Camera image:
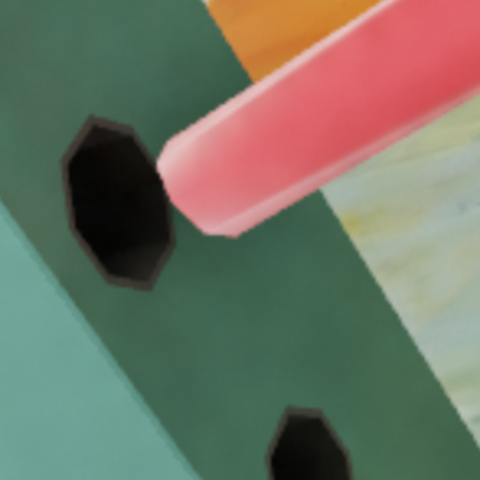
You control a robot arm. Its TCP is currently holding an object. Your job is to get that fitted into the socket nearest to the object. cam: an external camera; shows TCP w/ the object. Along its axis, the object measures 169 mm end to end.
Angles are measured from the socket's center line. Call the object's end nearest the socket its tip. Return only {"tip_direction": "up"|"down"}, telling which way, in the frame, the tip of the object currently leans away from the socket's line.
{"tip_direction": "down"}
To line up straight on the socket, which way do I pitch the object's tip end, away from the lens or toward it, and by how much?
Toward the lens, 7°
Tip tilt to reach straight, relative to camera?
7° toward the camera.
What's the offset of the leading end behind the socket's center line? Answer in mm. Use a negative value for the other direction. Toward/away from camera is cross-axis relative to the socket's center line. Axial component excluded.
-1.4
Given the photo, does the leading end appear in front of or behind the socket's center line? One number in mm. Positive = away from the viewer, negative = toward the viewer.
-1.4
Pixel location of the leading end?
(197, 191)
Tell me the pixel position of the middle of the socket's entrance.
(120, 203)
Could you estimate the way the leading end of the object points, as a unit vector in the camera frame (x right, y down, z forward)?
[-0.68, 0.43, 0.59]
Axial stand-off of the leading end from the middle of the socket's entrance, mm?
8.9 mm
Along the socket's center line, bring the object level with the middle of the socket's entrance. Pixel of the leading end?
(113, 214)
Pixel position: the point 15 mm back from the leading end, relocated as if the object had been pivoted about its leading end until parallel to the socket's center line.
(350, 150)
